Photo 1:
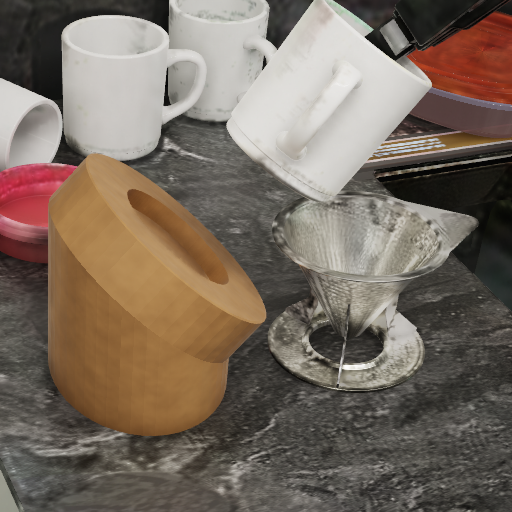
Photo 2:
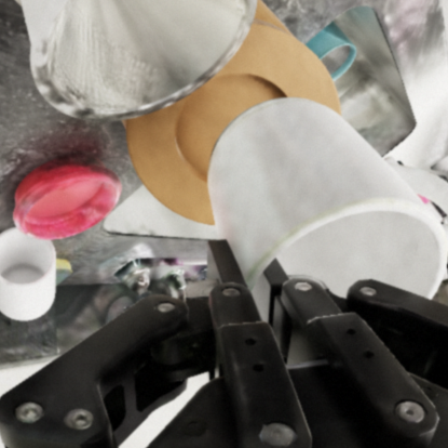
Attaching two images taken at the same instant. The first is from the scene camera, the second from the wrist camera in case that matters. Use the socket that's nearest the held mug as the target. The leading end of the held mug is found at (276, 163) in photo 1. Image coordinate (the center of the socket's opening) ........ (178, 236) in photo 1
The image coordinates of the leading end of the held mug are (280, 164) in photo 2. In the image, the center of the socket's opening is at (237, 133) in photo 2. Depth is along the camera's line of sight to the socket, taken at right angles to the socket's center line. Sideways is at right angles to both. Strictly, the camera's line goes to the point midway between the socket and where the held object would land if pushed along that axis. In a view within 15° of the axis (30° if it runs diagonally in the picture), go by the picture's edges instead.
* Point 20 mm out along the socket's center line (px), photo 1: (201, 212)
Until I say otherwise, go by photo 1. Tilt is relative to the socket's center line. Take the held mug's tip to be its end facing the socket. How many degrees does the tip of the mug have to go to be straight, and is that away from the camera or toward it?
2°, toward the camera
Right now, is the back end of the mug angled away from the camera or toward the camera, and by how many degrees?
Toward the camera, 2 degrees
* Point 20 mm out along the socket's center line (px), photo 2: (242, 146)
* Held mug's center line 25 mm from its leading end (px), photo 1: (302, 129)
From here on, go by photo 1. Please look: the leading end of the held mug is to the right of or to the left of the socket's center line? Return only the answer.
Right
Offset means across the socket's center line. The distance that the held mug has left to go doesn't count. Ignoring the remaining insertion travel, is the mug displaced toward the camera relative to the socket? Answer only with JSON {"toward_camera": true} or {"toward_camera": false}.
{"toward_camera": true}
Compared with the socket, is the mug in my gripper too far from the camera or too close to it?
It's too close to the camera.
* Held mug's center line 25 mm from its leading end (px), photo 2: (295, 193)
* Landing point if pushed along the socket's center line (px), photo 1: (190, 254)
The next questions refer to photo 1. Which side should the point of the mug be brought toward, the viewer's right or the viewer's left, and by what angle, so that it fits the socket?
The viewer's left, 5°
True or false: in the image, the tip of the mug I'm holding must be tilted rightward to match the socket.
False
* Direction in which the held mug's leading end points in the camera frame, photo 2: [-0.04, -0.57, 0.82]
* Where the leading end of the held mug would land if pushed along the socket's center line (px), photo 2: (254, 113)
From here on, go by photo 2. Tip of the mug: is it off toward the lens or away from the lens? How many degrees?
Toward the lens, 6°
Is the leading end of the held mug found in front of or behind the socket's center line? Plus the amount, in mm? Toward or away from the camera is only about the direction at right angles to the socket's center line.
7 mm in front
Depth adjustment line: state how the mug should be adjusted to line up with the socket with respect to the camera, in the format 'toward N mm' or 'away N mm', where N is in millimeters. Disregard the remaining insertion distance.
away 7 mm
